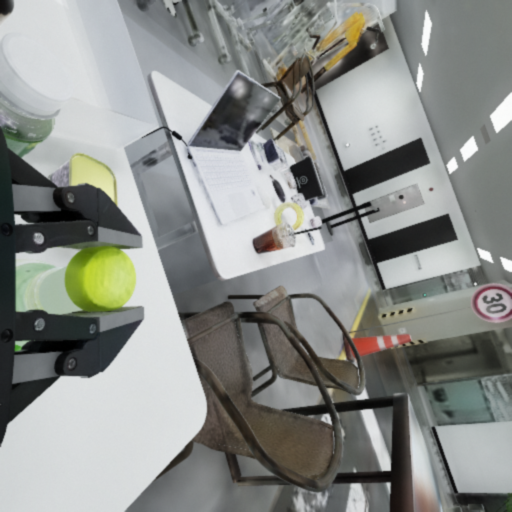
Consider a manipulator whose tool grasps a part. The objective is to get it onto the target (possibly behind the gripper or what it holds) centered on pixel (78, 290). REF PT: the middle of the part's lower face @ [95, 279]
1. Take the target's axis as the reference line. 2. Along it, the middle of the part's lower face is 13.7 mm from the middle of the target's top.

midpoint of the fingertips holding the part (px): [118, 278]
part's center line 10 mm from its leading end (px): [110, 278]
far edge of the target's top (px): [99, 280]
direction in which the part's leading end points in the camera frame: [-0.90, 0.08, 0.42]
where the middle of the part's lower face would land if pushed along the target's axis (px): [78, 286]
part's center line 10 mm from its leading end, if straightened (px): [109, 273]
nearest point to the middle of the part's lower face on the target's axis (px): [96, 282]
